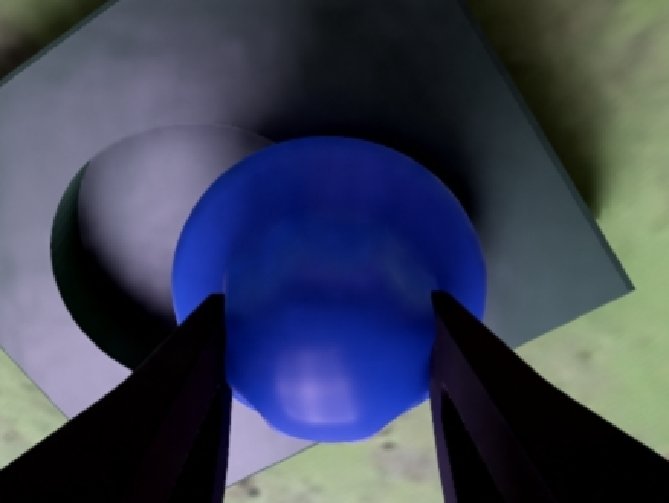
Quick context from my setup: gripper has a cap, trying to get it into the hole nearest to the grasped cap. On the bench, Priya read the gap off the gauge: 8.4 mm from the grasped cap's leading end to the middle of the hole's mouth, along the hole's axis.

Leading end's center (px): (326, 285)
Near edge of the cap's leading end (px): (349, 137)
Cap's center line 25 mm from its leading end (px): (327, 362)
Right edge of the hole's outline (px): (353, 285)
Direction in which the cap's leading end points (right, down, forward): [0.08, -0.25, 0.96]
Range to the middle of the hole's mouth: 13.9 cm
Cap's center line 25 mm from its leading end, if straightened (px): (330, 377)
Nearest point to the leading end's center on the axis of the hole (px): (194, 290)
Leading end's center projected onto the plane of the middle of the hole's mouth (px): (325, 261)

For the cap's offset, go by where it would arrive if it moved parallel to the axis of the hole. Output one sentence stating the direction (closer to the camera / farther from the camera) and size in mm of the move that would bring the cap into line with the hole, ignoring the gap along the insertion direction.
Move it 4.6 mm farther from the camera.

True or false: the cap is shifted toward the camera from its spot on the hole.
True

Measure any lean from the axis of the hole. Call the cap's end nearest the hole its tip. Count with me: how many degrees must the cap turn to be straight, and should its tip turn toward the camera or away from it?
5.5 degrees, toward the camera.

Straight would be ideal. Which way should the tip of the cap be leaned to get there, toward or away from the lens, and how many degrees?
Toward the lens, 5.5°

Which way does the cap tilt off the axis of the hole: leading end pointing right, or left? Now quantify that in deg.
Right, 1.6°
